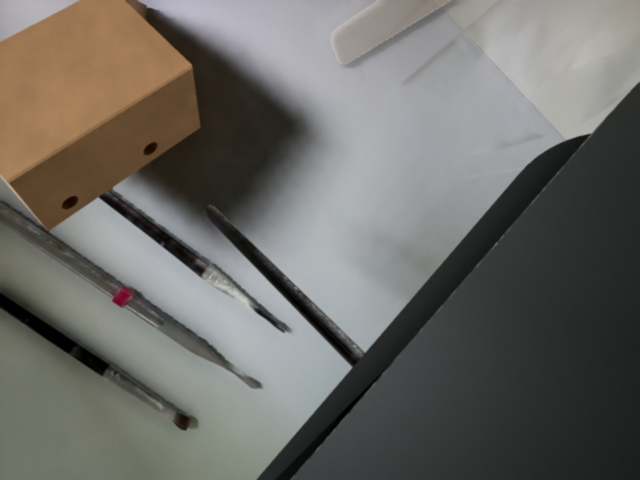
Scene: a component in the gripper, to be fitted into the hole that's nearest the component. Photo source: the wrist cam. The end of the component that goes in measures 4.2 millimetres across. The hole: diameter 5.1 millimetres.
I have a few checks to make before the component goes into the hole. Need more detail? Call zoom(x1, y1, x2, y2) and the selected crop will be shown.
zoom(110, 140, 310, 340)
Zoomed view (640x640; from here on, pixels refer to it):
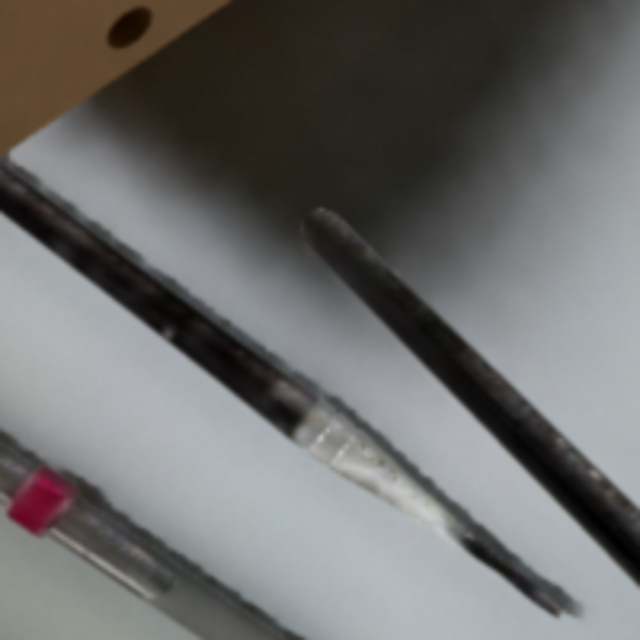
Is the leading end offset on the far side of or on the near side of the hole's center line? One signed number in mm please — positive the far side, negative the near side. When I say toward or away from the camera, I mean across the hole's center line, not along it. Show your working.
Leading end at (310, 218), hole at (129, 28)
Gap along the axis ≈ 27.5 mm
Pushed straight in, it lands at (118, 20)
Its miss has a component of 13.0 px to the near side
Scale that way ≈ 5.71 px/mm
Offset = 13.0 / 5.71 = 2.3 mm
Final answer: -2.3
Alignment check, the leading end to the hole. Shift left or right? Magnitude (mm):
0.3 mm right
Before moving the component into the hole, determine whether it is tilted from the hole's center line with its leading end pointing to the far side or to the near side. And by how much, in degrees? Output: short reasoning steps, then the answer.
If it were straight, the component would be seen about 67° from end-on
It's seen about 57° from end-on
Its rear end leans 67 - 57 = 10° to the near side, so its leading end points to the far side
Final answer: 10 degrees to the far side
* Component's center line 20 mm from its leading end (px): (449, 357)
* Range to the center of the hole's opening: 17.6 cm
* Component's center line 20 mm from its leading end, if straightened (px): (458, 371)
